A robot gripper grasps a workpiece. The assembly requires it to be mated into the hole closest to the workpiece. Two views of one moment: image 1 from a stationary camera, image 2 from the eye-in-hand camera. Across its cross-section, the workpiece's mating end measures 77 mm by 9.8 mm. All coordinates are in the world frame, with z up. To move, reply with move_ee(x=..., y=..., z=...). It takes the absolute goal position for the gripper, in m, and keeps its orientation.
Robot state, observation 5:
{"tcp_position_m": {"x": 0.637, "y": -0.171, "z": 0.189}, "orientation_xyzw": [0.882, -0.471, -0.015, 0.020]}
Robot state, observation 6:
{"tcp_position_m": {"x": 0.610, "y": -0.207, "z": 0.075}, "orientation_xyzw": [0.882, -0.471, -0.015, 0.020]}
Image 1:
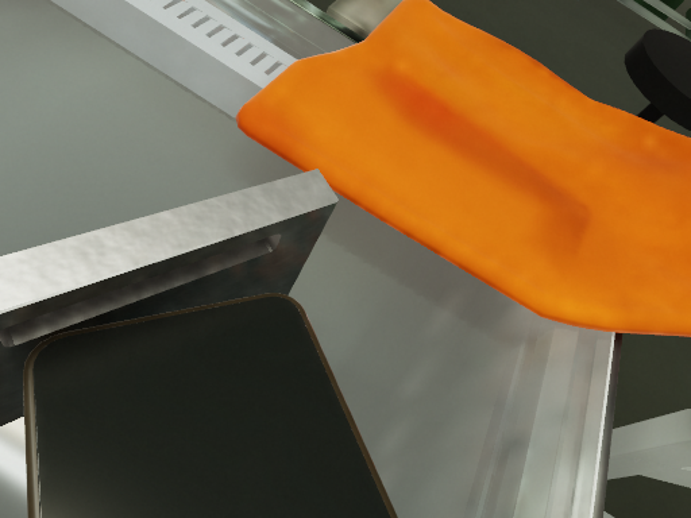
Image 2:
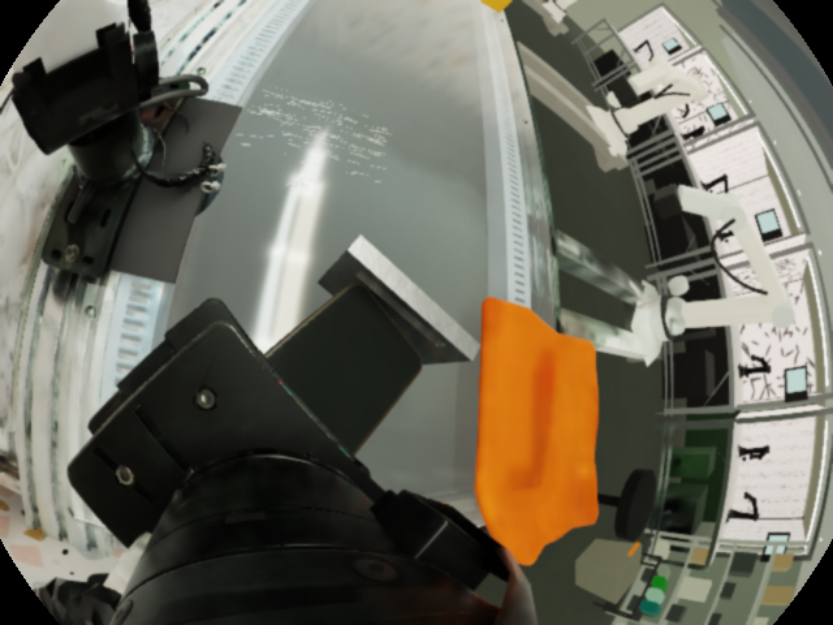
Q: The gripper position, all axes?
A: {"x": 0.610, "y": -0.207, "z": 0.075}

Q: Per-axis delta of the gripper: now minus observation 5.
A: {"x": -0.027, "y": -0.036, "z": -0.114}

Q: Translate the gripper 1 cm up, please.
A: move_ee(x=0.610, y=-0.207, z=0.085)
